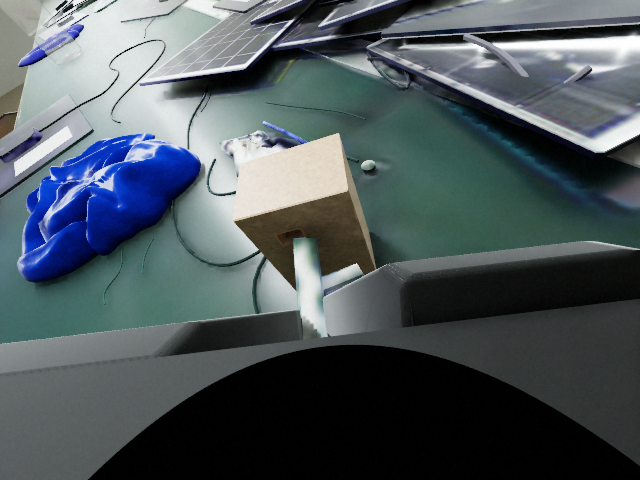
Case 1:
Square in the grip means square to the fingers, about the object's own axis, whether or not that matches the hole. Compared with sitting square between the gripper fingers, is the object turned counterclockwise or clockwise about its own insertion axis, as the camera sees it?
Clockwise

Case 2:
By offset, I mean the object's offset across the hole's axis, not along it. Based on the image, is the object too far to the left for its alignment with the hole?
No

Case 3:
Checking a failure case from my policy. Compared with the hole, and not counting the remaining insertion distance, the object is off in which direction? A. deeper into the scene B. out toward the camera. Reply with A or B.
B

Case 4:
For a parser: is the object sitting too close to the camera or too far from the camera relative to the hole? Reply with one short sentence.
It is too close to the camera.

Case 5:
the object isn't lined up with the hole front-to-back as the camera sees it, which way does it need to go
back, away from the camera

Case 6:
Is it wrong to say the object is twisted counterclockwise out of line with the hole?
Yes

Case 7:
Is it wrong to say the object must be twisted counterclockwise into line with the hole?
No

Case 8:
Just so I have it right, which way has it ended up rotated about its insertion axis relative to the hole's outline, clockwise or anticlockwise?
Clockwise
